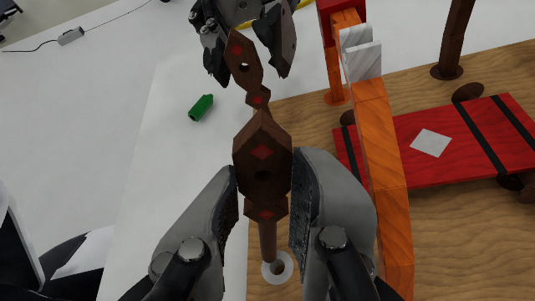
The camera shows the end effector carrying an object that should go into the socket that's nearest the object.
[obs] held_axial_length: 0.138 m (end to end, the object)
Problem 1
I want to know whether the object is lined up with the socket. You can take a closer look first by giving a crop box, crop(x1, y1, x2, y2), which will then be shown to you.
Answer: crop(230, 201, 330, 301)
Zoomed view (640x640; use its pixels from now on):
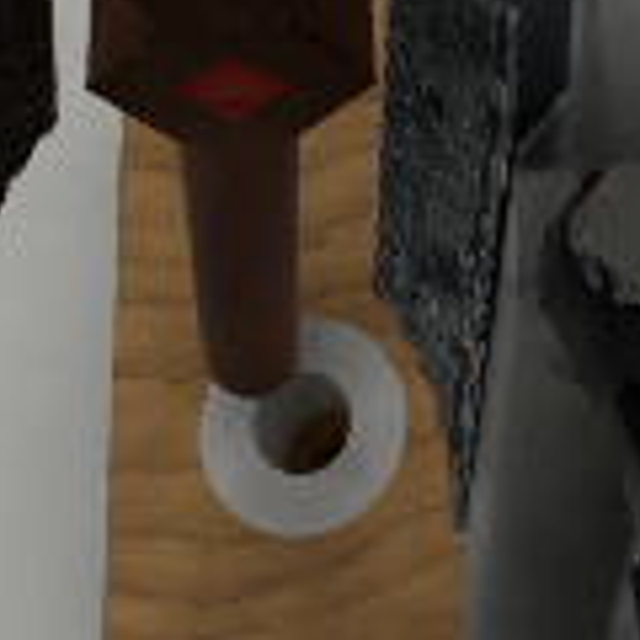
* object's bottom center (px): (251, 361)
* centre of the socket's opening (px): (301, 422)
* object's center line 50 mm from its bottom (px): (239, 163)
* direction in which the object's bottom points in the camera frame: [0.03, 0.65, 0.76]
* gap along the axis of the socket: 3 mm
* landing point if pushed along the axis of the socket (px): (260, 371)
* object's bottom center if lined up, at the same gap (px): (293, 412)
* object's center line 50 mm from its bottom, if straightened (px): (100, 171)

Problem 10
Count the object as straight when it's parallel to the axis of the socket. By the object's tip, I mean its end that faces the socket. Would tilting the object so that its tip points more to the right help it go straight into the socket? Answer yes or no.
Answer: yes

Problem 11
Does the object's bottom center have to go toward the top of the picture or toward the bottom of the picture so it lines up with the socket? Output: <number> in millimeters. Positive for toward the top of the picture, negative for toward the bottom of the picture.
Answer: -6
